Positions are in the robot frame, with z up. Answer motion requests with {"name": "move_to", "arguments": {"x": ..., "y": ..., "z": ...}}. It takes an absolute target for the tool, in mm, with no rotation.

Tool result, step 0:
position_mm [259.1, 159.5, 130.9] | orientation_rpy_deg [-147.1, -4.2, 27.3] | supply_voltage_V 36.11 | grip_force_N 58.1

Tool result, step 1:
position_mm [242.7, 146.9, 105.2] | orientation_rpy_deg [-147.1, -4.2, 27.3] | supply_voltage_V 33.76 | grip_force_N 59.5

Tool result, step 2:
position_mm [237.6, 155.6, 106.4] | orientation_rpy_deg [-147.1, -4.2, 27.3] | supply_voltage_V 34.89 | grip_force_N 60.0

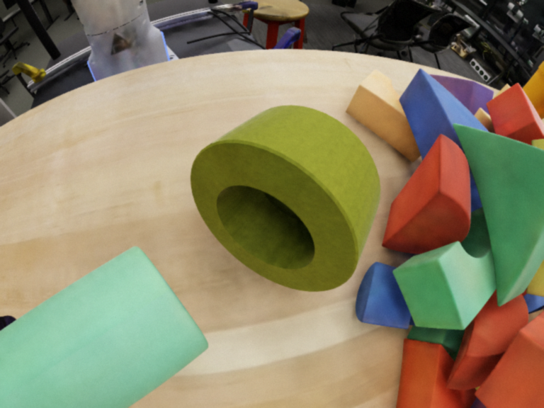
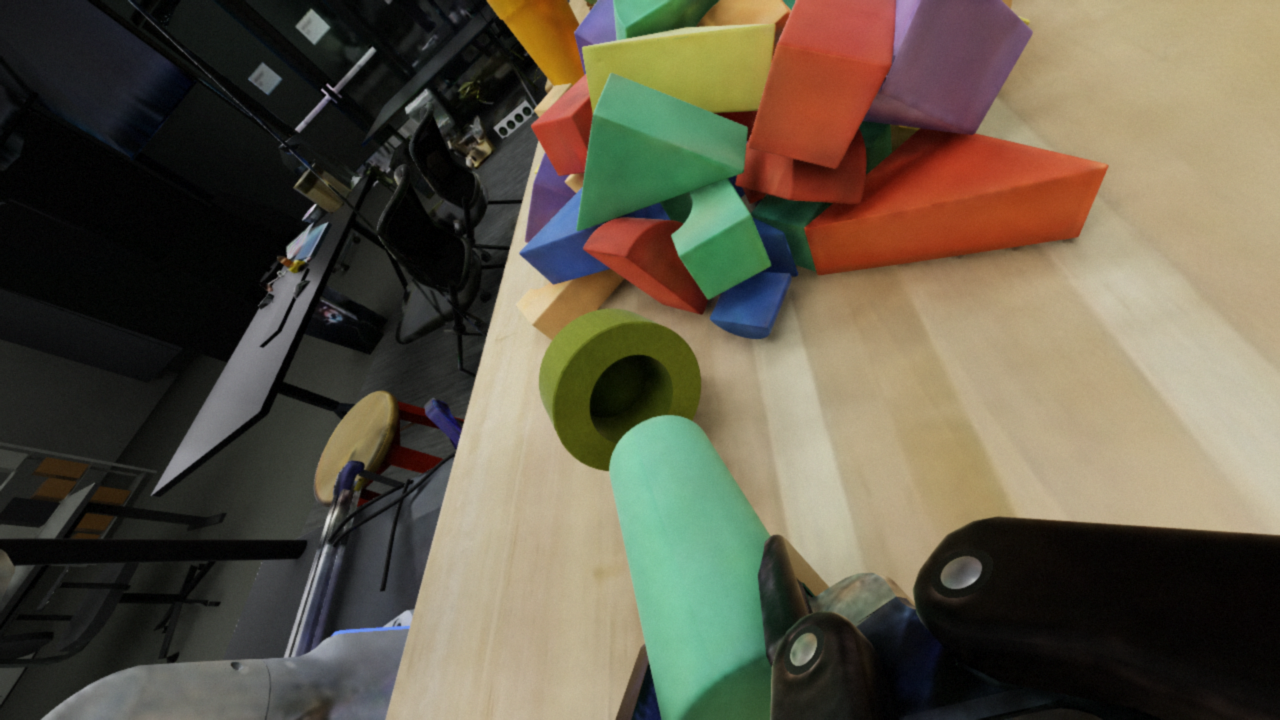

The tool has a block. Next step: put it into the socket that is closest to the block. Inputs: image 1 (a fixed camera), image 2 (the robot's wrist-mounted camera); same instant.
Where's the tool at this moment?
[237.6, 155.6, 106.4]
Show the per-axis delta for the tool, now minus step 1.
[-5.1, 8.7, 1.2]
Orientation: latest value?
[-147.1, -4.2, 27.3]
